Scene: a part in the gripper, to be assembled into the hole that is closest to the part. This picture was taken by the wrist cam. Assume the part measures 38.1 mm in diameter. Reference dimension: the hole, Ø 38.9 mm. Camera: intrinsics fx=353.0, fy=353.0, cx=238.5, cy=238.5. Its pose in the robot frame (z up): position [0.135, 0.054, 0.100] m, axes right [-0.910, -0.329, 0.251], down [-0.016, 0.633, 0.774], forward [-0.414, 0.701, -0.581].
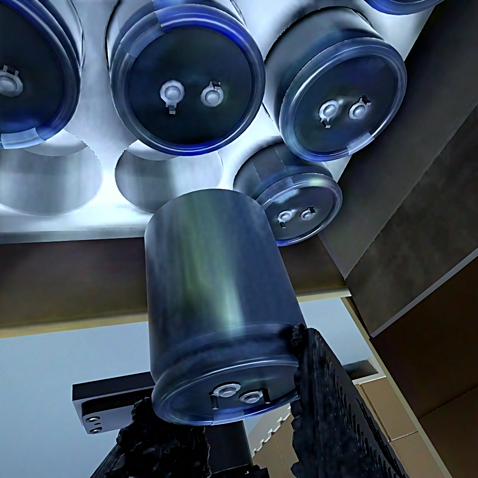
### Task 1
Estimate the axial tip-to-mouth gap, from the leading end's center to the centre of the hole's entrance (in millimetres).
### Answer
32.3 mm

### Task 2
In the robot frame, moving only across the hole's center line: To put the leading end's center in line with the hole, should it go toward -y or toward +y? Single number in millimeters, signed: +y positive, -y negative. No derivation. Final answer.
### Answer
6.2

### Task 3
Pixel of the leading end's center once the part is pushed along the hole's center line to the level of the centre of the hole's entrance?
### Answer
(189, 165)

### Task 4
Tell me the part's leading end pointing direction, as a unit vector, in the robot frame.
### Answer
[-0.07, 0.05, -1.00]

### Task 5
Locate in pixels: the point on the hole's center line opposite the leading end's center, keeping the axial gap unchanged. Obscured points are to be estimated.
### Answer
(184, 245)

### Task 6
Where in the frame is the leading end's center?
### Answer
(207, 233)

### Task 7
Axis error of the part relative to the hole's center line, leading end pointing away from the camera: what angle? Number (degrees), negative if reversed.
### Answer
4

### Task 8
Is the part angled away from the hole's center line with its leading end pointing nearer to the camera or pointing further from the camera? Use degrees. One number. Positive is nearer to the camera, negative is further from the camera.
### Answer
-4

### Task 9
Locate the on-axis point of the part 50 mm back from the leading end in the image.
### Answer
(240, 397)

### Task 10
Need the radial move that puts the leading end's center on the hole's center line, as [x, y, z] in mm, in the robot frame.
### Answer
[5.9, 6.2, 0.0]

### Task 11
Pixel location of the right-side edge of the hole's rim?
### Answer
(222, 166)

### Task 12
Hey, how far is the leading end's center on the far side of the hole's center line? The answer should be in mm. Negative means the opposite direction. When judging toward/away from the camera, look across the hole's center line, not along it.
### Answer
-3.5

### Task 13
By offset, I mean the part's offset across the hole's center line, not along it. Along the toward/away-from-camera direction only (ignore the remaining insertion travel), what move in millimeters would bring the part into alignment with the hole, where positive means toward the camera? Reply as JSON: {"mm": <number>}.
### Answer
{"mm": -3.5}

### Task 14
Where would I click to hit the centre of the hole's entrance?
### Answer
(170, 177)

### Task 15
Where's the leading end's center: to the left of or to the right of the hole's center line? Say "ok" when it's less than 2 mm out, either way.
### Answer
right

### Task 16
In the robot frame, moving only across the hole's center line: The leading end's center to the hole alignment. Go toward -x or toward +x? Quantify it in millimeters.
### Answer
+x, 5.9 mm

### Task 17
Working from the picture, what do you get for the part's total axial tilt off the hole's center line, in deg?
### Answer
5°

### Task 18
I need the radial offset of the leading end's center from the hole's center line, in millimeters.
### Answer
8.5 mm
